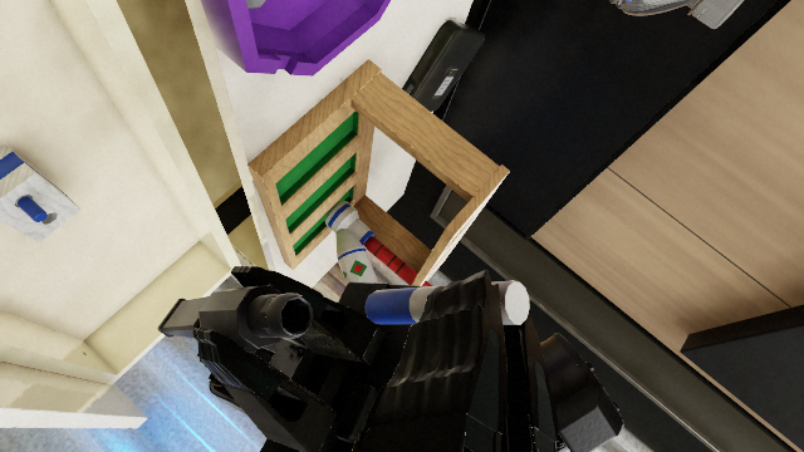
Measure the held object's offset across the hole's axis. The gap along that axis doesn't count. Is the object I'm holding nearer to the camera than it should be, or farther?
It's farther than it should be.
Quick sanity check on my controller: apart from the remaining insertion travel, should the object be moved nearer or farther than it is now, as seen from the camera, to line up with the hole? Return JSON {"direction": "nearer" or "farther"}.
{"direction": "nearer"}
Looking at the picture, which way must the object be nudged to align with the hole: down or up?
Down
